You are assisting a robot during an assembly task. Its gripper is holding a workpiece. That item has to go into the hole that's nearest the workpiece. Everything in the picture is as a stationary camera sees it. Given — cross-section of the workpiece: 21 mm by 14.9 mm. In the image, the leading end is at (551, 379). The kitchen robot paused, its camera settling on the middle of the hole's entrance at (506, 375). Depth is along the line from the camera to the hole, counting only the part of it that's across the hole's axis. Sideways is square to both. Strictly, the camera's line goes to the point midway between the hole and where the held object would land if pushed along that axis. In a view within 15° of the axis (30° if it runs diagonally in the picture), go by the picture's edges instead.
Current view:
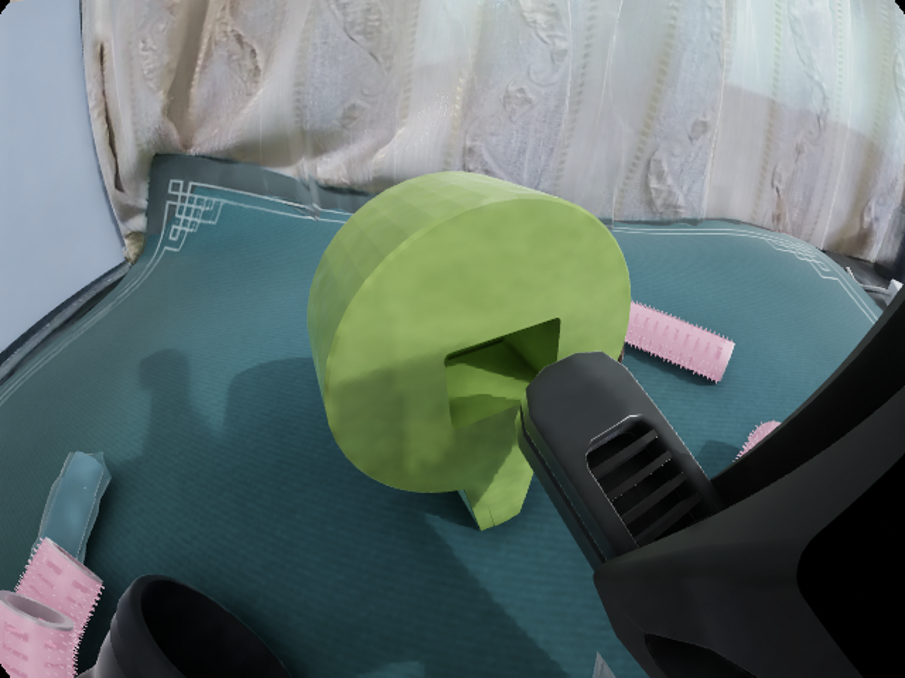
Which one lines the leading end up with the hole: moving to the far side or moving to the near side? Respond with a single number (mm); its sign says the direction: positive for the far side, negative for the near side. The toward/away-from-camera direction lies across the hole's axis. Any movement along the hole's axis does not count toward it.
0.2
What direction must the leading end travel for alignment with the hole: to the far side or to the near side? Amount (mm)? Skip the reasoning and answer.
0.2 mm to the far side
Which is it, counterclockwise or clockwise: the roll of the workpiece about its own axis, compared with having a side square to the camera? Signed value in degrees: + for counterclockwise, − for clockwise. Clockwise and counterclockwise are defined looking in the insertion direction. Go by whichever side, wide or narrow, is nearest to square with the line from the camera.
-28
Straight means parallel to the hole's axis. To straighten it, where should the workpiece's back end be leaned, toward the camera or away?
It should be leaned toward the camera.
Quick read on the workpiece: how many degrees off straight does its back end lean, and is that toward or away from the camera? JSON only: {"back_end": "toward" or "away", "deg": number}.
{"back_end": "away", "deg": 16}
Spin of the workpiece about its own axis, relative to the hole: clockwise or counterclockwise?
counterclockwise
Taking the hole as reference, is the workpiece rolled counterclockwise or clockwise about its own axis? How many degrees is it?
4 deg counterclockwise
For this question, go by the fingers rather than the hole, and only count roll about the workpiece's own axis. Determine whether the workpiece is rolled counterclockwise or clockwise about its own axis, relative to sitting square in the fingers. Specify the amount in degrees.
3 deg counterclockwise
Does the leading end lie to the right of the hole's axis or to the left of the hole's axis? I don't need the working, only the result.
right
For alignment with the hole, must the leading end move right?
no
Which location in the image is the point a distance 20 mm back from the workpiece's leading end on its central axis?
(611, 466)
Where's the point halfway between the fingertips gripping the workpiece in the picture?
(661, 560)
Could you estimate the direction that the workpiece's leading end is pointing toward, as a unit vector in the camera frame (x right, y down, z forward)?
[-0.43, -0.72, 0.55]
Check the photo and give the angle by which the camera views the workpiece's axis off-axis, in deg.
70
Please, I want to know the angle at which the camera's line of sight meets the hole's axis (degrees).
49
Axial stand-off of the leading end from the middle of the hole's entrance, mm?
9.1 mm
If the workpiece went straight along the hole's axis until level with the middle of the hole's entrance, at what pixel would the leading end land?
(525, 355)
